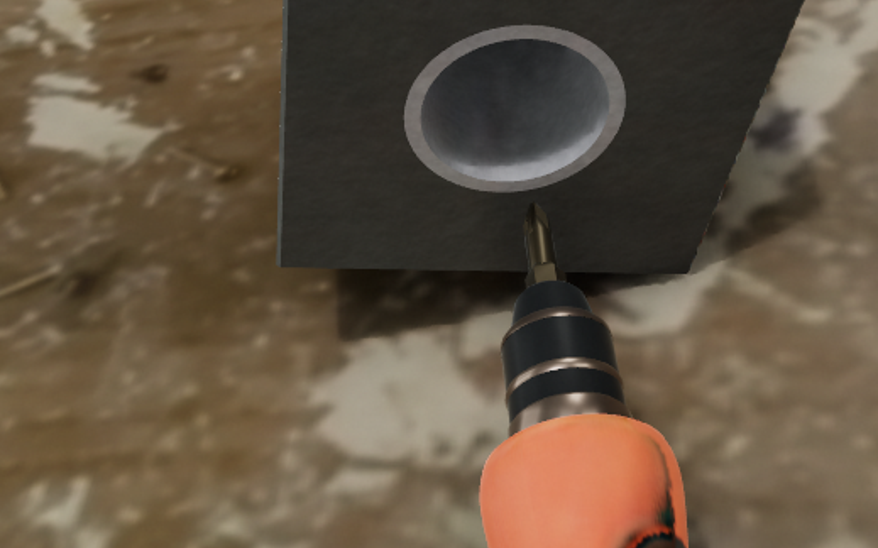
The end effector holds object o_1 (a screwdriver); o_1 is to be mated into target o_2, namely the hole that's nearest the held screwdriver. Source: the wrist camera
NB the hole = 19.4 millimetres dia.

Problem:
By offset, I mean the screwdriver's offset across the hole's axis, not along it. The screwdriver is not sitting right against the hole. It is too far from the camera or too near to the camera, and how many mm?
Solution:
Too far from the camera, by 11.5 mm.
